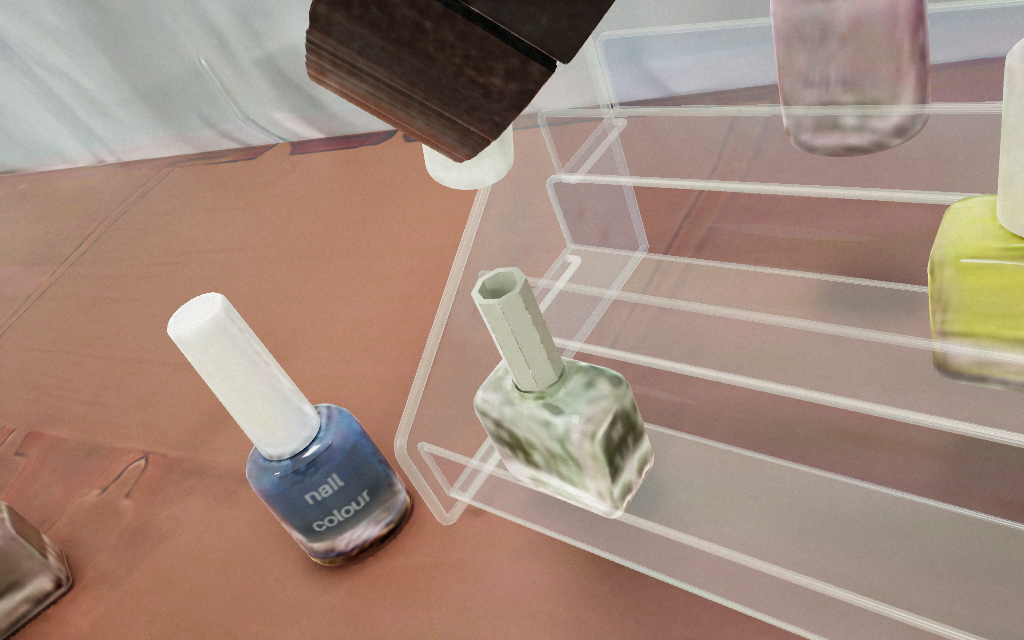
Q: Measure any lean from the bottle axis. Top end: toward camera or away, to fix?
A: away
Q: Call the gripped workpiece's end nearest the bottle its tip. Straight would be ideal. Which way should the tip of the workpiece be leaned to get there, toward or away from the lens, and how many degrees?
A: Toward the lens, 18°
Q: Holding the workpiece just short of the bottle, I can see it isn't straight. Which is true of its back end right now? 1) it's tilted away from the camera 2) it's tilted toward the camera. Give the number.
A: 2
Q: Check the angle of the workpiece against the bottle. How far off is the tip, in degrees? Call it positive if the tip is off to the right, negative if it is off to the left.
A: -13°
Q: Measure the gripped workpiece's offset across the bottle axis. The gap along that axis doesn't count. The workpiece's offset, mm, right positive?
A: 5 mm
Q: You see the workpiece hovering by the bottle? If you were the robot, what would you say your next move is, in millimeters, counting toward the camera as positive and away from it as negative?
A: -4 mm
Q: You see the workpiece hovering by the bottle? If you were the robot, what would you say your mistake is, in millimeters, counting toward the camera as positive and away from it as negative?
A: +4 mm
